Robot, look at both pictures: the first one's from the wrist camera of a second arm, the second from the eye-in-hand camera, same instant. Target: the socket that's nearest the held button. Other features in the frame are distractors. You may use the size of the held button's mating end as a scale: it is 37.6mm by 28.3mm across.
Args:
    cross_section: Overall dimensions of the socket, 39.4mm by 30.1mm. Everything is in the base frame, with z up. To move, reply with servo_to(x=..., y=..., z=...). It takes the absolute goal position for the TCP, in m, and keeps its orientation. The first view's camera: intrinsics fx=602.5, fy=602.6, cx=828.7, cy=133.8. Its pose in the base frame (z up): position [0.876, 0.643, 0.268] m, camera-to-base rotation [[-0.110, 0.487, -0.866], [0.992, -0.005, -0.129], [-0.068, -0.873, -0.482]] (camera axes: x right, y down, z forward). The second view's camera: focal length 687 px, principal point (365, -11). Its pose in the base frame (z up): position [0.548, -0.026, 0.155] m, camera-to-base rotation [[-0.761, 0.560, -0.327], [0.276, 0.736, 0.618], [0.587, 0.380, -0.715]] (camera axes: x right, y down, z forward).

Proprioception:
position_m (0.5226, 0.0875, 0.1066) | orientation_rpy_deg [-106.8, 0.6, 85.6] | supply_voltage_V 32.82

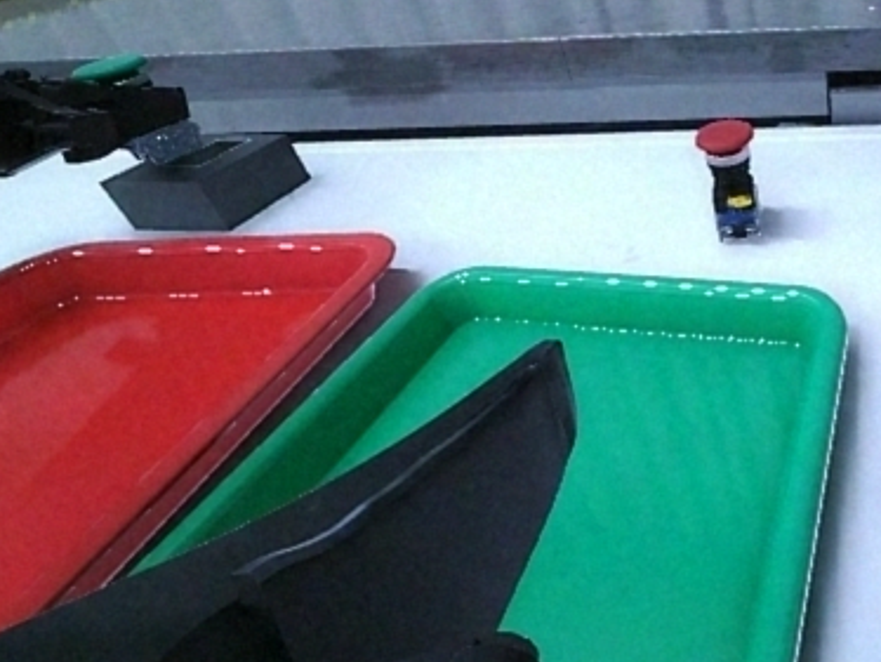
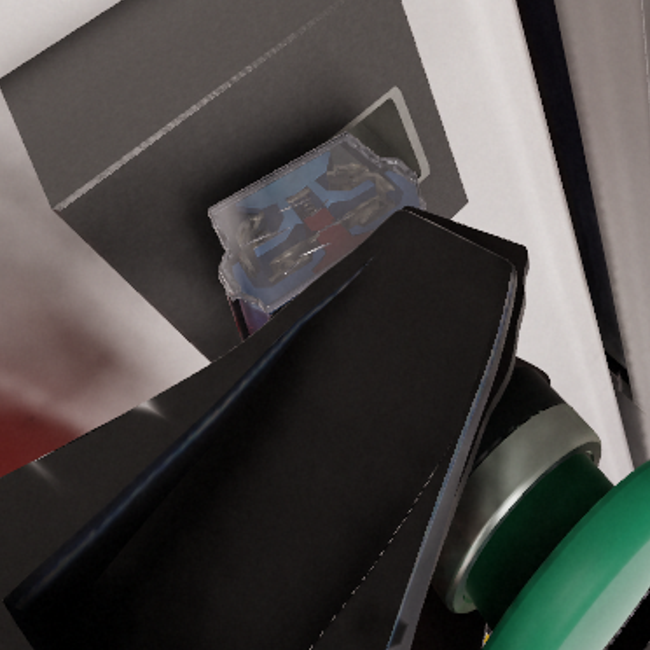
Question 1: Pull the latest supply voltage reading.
32.82 V

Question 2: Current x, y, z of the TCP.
(0.5226, 0.0875, 0.1066)
